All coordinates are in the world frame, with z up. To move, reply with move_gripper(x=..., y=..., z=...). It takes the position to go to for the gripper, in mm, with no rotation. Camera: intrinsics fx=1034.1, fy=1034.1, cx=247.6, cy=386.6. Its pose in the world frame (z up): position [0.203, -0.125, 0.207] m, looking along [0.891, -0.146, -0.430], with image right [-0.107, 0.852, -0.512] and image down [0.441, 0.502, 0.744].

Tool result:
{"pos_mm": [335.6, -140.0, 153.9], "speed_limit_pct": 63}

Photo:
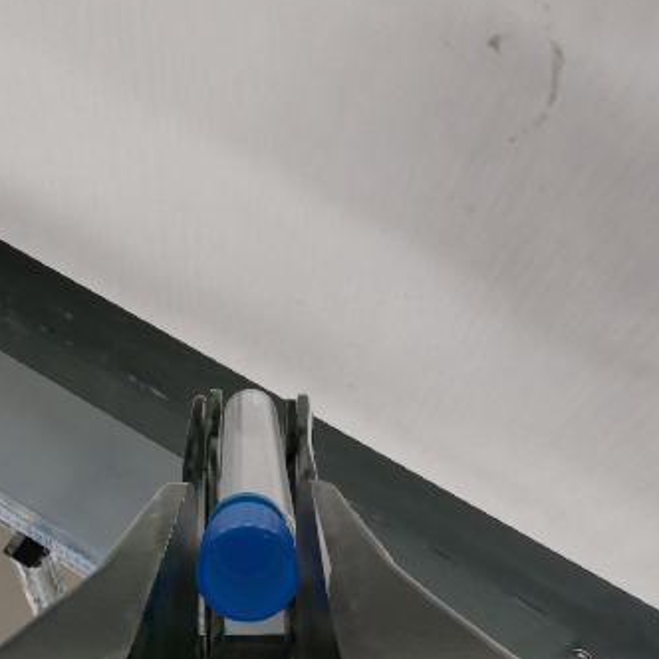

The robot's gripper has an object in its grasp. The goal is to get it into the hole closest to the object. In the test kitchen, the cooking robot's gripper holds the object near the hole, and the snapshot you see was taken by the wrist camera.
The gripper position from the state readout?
[335.6, -140.0, 153.9]
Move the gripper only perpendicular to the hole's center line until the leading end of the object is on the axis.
move_gripper(x=339.5, y=-135.5, z=156.9)
